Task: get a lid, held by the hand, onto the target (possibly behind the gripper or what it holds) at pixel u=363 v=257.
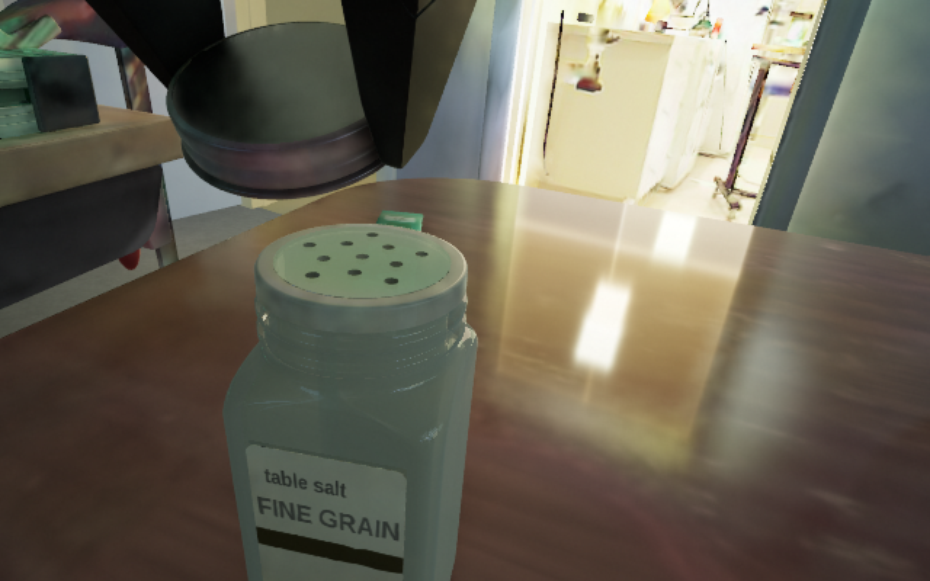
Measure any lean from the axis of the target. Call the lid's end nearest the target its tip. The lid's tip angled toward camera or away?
away
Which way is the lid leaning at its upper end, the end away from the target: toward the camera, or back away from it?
Toward the camera
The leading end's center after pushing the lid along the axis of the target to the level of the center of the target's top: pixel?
(306, 221)
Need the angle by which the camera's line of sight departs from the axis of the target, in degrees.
67
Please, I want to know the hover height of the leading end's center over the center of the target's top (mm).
20.1
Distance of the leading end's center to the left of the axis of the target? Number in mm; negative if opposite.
10.9
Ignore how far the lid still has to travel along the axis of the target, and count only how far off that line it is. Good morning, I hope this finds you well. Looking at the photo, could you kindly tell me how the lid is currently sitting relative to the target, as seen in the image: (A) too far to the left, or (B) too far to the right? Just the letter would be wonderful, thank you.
A
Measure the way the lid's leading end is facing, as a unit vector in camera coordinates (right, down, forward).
[0.00, 0.61, 0.79]
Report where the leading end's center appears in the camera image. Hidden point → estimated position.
(301, 124)
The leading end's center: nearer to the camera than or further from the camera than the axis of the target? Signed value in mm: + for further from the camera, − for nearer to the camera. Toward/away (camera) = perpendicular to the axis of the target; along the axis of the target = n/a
19.9
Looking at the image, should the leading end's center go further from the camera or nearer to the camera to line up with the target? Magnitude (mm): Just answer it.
19.9 mm nearer
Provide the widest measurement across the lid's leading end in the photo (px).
234
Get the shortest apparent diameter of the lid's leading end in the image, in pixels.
134
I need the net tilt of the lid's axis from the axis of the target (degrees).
26
